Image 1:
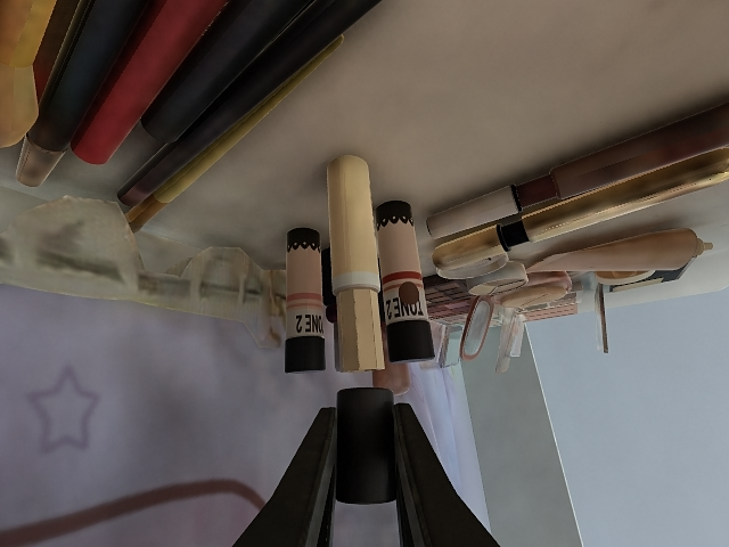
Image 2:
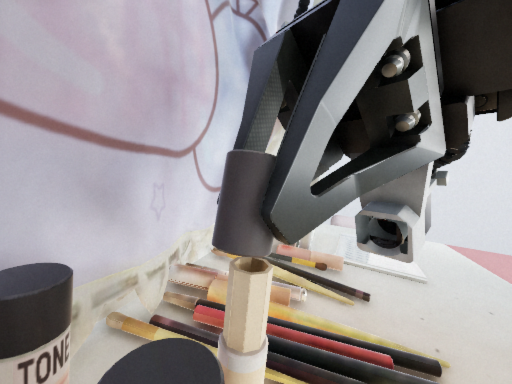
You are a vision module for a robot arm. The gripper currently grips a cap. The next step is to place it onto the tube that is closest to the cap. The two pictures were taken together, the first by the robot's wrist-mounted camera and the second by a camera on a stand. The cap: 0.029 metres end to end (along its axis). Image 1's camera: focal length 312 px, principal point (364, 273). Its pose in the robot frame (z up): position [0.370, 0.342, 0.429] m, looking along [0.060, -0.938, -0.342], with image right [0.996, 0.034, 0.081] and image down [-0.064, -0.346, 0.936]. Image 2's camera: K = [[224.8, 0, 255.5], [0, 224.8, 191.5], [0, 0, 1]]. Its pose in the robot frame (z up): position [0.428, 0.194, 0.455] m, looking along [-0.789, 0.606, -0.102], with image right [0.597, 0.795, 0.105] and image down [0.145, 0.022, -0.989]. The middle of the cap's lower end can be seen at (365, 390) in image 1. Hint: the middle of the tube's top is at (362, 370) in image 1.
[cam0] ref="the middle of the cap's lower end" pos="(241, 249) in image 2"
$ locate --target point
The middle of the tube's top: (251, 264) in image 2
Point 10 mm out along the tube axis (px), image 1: (365, 404)
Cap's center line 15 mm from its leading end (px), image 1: (365, 442)
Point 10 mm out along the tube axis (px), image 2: (254, 234)
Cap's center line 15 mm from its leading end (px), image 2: (249, 201)
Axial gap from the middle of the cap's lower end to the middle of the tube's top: 6.1 mm
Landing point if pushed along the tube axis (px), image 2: (239, 267)
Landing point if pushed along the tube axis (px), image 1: (363, 371)
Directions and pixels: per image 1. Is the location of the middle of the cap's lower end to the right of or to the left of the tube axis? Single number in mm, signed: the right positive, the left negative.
+0.3
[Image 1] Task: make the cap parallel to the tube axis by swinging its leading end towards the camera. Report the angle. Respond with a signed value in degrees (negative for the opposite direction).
+7
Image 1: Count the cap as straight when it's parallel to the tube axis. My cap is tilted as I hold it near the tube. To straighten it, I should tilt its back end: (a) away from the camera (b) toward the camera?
a
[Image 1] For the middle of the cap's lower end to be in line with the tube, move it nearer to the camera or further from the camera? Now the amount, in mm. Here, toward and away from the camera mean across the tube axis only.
5.1 mm nearer
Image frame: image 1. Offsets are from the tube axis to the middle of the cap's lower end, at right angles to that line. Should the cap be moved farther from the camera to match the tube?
No
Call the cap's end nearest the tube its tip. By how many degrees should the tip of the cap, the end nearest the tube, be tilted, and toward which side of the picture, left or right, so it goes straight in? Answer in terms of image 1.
4° to the left
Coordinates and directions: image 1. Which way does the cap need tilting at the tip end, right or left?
Left
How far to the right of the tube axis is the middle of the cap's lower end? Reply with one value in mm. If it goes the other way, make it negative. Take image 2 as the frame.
-3.8
